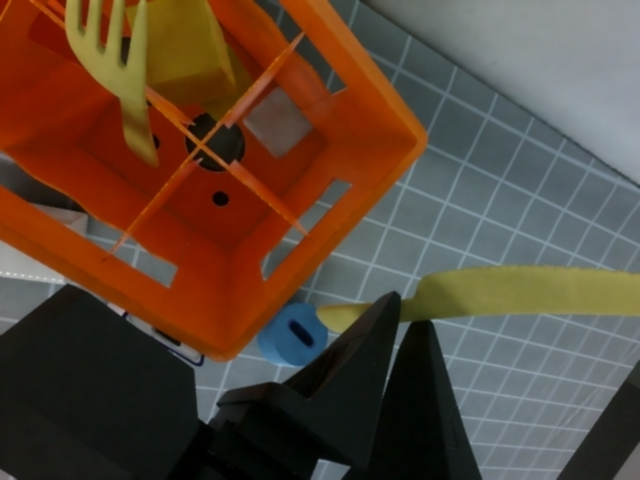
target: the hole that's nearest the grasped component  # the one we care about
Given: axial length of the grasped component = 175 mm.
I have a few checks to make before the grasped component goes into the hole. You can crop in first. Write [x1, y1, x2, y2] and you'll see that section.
[270, 270, 400, 400]
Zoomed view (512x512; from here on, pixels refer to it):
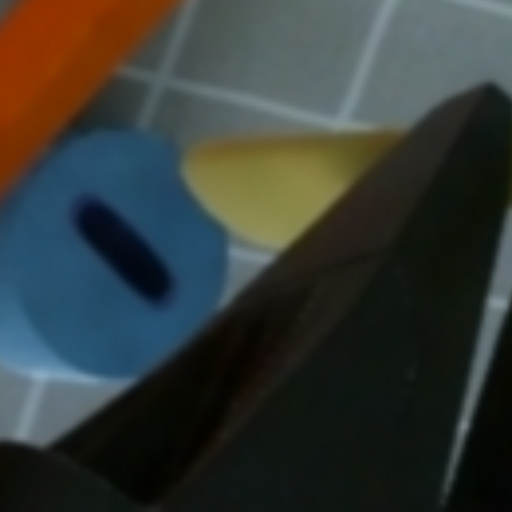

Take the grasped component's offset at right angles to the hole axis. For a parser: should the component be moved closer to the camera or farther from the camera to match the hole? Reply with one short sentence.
It should be moved closer to the camera.

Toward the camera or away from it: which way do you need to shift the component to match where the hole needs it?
Toward

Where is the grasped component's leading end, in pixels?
[207, 198]

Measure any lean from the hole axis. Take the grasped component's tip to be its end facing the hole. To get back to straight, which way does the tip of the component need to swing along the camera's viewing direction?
Toward the camera

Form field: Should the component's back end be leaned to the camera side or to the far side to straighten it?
The back end should be leaned 4° to the far side.

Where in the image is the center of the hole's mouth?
[125, 250]

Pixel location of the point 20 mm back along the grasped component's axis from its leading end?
[263, 190]

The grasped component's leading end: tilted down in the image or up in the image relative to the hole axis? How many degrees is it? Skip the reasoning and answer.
1 degree up

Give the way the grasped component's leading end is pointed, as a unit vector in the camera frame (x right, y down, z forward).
[-0.44, 0.28, 0.86]

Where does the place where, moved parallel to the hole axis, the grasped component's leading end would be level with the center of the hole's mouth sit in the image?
[130, 213]
